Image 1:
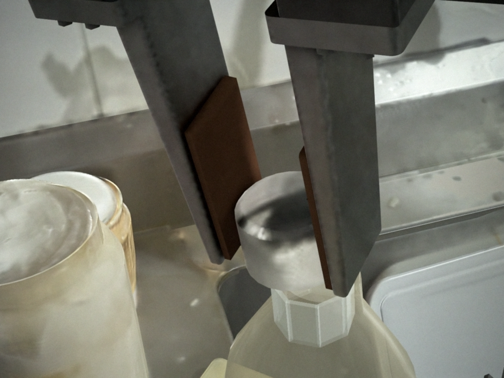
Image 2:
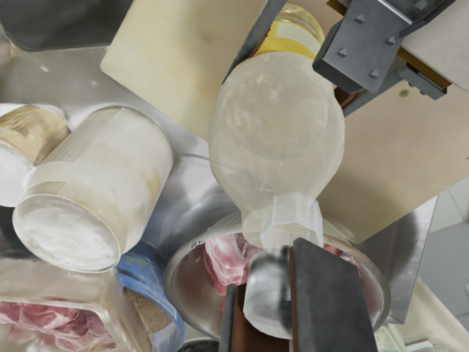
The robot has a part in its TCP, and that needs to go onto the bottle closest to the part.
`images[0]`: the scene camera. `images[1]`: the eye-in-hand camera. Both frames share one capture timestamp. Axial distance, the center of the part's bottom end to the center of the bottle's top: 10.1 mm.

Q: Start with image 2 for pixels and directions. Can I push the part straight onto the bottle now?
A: No. Tilt the part's rear end 4 deg nearer to the camera, pivoting on its leading end. Move the part 4 mm nearer to the camera. Then push it straight on.
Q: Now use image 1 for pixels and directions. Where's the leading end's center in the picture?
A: (296, 254)
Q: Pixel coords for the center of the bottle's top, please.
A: (312, 278)
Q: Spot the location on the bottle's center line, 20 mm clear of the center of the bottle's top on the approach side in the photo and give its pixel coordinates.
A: (309, 225)
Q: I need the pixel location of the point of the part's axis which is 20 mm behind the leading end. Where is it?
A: (287, 199)
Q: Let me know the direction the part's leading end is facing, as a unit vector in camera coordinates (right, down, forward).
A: [0.16, 0.79, 0.59]
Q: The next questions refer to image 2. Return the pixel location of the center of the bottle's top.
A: (291, 242)
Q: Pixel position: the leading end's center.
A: (289, 270)
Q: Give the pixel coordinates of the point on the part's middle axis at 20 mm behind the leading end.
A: (286, 320)
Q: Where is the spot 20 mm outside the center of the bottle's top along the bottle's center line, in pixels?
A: (289, 285)
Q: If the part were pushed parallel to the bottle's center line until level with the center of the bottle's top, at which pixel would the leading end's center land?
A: (289, 249)
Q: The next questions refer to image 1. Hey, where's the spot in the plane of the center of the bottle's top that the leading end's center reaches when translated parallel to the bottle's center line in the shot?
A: (298, 279)
